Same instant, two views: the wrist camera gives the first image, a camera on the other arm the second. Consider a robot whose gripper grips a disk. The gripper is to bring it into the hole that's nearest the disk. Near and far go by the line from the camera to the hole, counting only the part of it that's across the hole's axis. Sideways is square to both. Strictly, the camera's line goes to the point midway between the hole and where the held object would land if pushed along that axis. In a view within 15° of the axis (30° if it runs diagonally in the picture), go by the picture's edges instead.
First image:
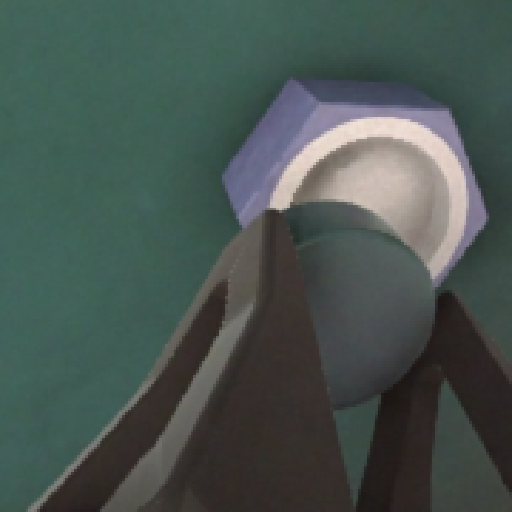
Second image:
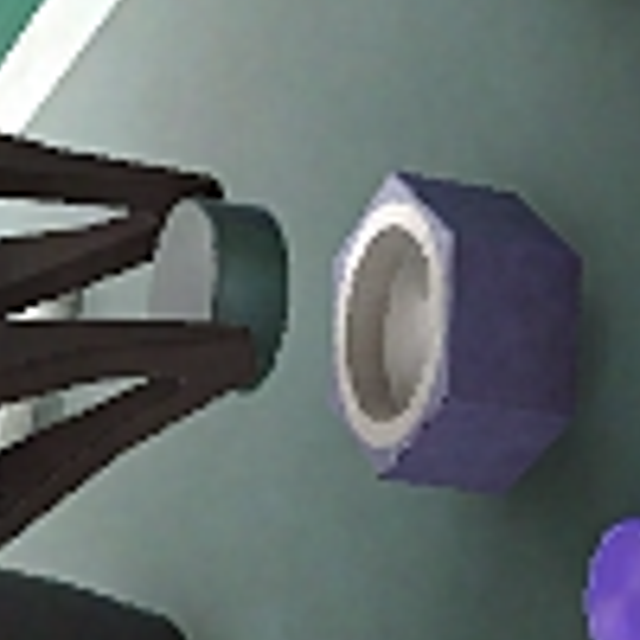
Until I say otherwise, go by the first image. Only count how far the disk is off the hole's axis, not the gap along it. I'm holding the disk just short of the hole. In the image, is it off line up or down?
down

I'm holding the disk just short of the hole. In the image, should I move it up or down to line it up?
up

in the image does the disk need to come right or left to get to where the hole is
right
